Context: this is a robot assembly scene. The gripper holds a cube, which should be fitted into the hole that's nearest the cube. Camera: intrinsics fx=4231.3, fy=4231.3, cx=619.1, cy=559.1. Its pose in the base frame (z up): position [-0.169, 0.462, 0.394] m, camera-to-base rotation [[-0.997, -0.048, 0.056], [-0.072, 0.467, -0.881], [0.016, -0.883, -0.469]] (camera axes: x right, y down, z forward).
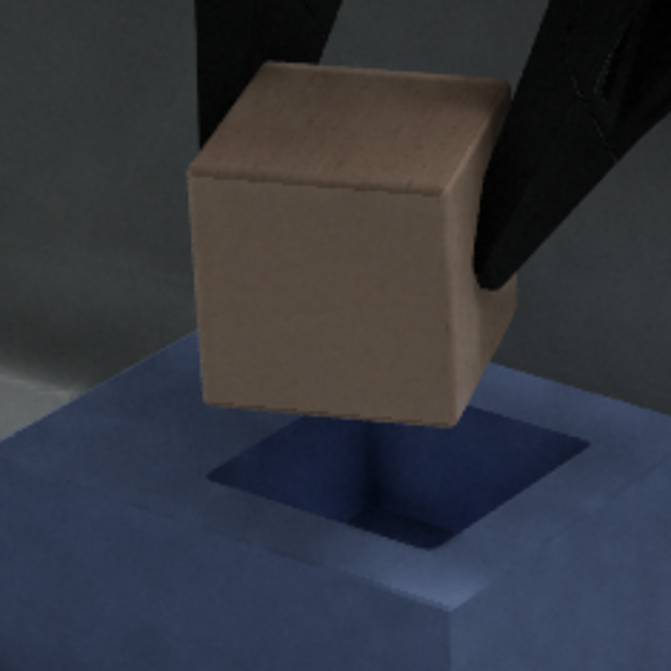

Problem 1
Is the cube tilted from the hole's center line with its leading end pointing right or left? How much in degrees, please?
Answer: Right, 2 degrees
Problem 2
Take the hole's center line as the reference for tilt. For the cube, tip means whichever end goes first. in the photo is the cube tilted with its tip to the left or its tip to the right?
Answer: right
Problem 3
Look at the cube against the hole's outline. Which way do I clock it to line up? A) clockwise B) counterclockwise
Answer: A
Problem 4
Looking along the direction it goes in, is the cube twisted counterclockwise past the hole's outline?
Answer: Yes.
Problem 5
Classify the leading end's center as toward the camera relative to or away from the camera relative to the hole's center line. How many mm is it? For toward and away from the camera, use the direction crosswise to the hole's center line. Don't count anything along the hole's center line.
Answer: Toward, 12 mm
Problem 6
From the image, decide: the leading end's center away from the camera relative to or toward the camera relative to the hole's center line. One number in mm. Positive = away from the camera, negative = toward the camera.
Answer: -12
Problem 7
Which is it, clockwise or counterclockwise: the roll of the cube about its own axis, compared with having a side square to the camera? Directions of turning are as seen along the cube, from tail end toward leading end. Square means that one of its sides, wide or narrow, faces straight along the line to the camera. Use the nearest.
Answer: Clockwise
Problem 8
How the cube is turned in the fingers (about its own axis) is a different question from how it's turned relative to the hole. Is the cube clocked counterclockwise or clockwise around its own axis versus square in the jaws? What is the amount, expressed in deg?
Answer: Counterclockwise, 9 degrees
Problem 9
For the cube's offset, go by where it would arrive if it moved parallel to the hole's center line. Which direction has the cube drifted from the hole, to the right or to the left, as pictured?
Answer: It has drifted to the left.
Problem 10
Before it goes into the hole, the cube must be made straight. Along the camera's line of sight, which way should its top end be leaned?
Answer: Away from the camera
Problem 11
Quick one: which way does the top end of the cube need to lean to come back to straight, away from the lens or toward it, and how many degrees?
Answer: Away from the lens, 2°
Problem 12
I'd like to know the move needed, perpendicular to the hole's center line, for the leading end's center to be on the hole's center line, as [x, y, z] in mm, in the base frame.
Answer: [-4.6, -12.5, 0.0]
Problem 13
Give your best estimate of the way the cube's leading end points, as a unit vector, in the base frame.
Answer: [-0.03, -0.04, -1.00]
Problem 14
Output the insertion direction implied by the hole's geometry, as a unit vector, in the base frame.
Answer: [0.00, 0.00, -1.00]
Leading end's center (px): (363, 359)
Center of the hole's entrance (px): (399, 460)
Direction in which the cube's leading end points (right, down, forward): [0.01, 0.86, 0.50]
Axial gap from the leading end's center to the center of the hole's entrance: 26 mm
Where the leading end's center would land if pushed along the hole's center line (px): (365, 490)
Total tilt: 3 degrees
